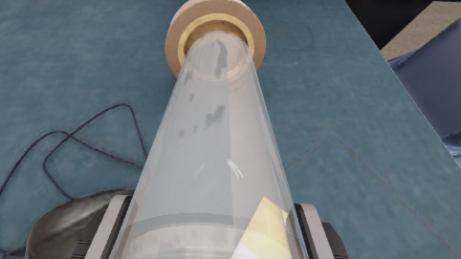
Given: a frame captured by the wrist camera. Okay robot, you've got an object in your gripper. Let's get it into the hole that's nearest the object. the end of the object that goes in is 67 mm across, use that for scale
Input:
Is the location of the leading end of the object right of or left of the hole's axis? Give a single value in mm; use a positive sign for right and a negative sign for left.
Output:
0
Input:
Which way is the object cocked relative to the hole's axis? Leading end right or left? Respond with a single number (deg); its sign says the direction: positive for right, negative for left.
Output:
7
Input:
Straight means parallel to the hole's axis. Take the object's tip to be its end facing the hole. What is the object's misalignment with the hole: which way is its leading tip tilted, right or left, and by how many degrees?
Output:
Right, 7 degrees
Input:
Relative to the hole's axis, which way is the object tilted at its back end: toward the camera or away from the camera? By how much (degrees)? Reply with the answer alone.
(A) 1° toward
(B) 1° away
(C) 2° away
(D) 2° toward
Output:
D
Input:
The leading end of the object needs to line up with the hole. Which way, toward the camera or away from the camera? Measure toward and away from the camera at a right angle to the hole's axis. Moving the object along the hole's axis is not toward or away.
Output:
Toward
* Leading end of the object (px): (218,62)
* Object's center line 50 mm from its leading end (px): (217,89)
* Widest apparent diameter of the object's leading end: 64 px
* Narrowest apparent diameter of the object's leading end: 59 px
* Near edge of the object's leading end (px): (211,31)
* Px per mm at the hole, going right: 0.9
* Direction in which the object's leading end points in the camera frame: [0.05, -0.57, 0.82]
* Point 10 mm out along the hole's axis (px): (217,57)
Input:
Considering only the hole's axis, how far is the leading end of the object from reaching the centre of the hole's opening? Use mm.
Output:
Hard to tell from this far: probably 6 to 29 mm. A closer look would help.
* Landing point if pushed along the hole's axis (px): (217,57)
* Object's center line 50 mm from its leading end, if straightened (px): (225,89)
